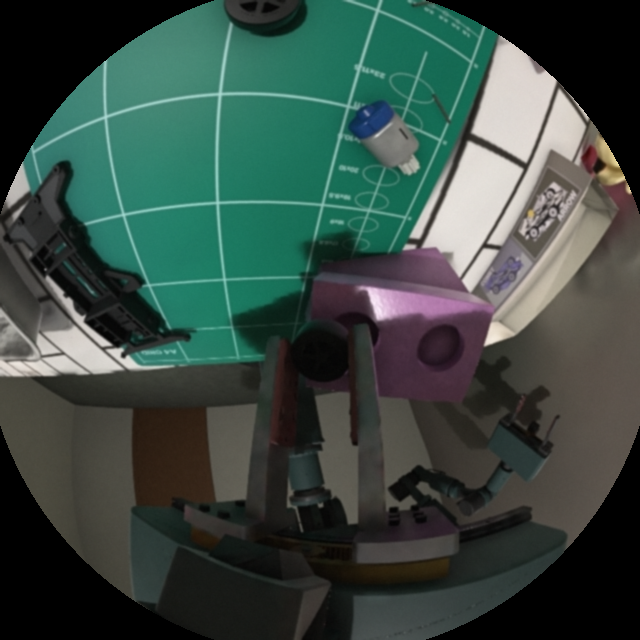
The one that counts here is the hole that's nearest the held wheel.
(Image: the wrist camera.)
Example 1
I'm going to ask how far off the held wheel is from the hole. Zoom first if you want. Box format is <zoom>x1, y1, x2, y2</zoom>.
<zoom>260, 240, 430, 410</zoom>
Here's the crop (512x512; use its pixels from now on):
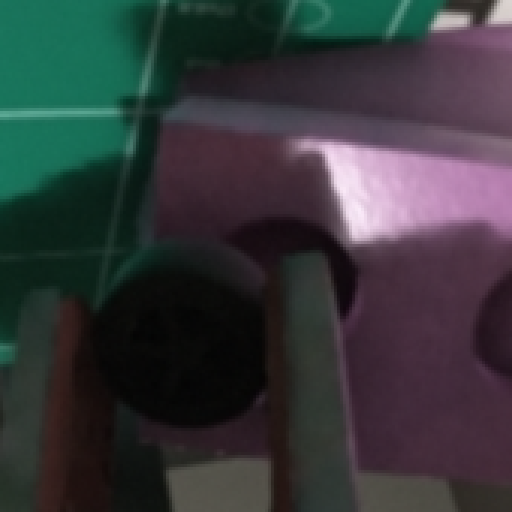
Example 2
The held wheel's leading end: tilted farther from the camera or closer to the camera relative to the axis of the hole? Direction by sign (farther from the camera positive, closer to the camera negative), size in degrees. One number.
-3.4
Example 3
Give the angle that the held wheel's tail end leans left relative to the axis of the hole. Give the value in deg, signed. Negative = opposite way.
0.5
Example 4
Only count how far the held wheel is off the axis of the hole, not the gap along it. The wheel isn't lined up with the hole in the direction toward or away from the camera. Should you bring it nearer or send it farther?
Farther
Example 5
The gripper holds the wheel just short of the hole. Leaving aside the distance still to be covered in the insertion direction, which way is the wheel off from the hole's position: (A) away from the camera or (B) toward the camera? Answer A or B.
B
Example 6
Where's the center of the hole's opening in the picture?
(279, 296)
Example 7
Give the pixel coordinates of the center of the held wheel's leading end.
(195, 315)
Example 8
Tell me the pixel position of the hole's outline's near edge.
(296, 218)
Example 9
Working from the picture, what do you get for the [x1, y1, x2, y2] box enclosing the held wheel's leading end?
[111, 233, 282, 388]
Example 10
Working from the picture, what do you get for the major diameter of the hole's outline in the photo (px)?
166 px
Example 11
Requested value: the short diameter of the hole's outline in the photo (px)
152 px
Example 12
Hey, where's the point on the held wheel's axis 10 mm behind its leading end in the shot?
(182, 351)
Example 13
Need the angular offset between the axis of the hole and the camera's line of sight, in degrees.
22.9 deg
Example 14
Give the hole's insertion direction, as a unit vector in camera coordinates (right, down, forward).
[0.16, -0.31, 0.94]
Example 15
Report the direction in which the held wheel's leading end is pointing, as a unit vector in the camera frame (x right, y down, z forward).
[0.18, -0.37, 0.91]
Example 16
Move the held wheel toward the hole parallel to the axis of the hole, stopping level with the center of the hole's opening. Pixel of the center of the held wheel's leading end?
(208, 277)
